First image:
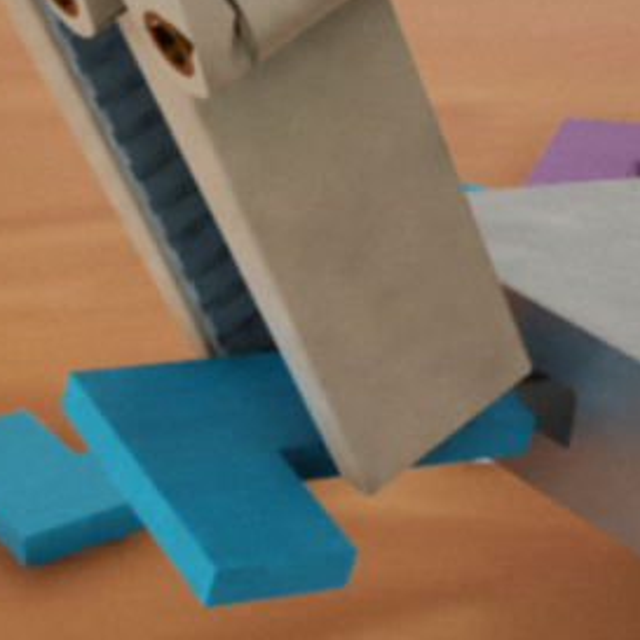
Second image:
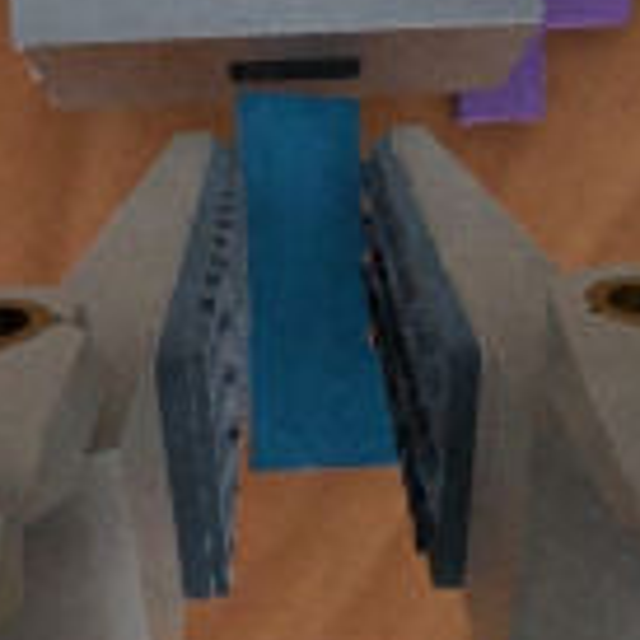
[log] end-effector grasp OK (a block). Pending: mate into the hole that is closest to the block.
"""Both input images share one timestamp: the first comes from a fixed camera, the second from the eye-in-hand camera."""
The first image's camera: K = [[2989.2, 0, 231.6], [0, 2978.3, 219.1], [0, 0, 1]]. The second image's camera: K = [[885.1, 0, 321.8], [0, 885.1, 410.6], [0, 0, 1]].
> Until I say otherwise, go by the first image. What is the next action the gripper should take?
Twist the block 13.9 degrees anticlockwise, as seen from its rear end. Then slide it straight in.
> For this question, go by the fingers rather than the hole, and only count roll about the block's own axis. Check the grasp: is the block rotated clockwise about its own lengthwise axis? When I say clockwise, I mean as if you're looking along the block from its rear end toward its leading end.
Yes
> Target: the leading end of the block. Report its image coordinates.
(490, 393)
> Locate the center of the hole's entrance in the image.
(522, 391)
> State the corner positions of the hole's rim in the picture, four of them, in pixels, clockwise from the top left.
(478, 335), (577, 394), (568, 450), (470, 389)
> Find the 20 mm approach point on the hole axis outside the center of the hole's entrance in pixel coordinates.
(360, 412)
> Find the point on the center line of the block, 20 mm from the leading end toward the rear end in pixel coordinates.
(323, 411)
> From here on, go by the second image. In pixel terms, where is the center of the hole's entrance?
(296, 70)
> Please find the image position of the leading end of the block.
(296, 101)
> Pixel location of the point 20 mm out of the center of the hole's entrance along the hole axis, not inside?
(307, 232)
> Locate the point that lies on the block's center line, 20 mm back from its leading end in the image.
(302, 263)
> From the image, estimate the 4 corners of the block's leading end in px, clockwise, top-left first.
(240, 88), (359, 98), (347, 112), (232, 103)
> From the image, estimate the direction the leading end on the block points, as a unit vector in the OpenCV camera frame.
[-0.04, -1.00, 0.05]
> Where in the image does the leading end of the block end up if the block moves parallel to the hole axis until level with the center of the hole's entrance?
(294, 69)
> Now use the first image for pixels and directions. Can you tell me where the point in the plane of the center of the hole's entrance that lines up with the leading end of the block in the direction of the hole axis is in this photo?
(521, 389)
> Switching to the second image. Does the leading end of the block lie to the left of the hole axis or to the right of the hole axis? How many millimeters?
Left, 0.2 mm
